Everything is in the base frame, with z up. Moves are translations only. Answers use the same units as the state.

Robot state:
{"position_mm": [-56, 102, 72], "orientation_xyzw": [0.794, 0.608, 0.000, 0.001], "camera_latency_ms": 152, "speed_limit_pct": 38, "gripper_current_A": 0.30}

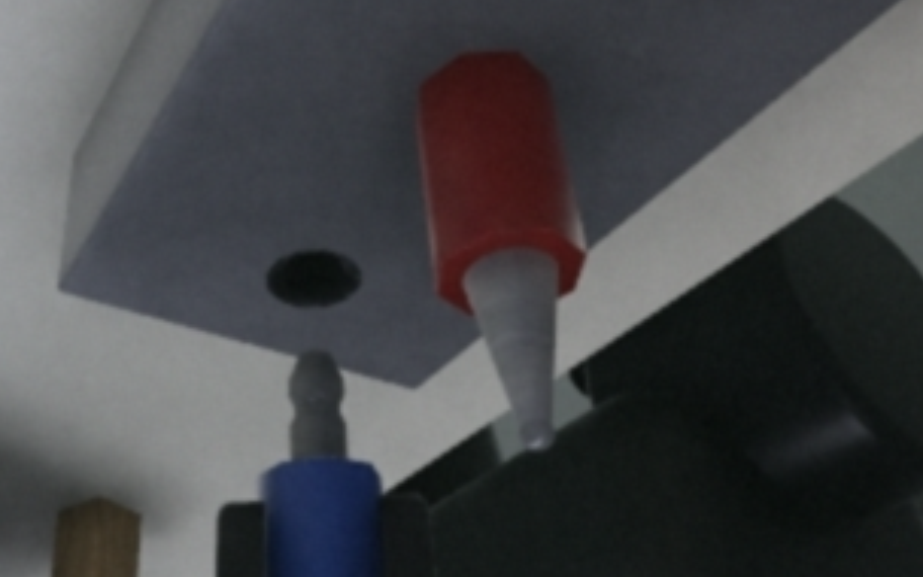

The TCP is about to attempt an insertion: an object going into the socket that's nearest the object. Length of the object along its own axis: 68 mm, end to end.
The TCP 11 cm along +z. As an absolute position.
[-56, 102, 182]
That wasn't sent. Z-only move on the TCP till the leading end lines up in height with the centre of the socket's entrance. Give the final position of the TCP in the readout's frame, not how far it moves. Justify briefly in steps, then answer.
Now at [-56, 102, 72]
Move by [0, 0, -18]
x: -56 + 0 = -56
y: 102 + 0 = 102
z: 72 - 18 = 54
Answer: [-56, 102, 54]
